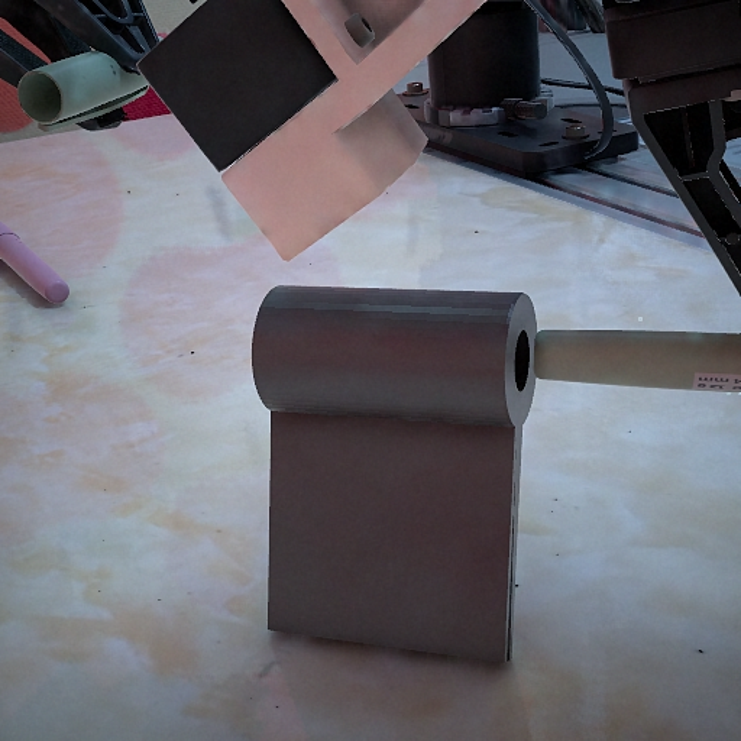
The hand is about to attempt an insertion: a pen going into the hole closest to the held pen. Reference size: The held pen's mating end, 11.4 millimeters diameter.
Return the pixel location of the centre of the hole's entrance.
[522, 360]

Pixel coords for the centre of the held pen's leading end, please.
[533, 354]

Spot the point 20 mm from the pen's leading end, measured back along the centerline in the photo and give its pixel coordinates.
[637, 358]

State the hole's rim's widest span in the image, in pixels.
62 px

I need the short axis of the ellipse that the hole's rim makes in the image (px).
15 px

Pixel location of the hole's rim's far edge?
[529, 361]

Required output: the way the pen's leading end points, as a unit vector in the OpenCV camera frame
[-0.99, -0.05, 0.14]

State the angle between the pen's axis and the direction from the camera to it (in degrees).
89.4°

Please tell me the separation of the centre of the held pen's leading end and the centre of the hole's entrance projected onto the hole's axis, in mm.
2.7 mm

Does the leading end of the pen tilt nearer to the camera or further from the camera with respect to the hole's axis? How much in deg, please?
Nearer, 12.8°

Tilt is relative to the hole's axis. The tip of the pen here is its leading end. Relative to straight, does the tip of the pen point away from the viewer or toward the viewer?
toward
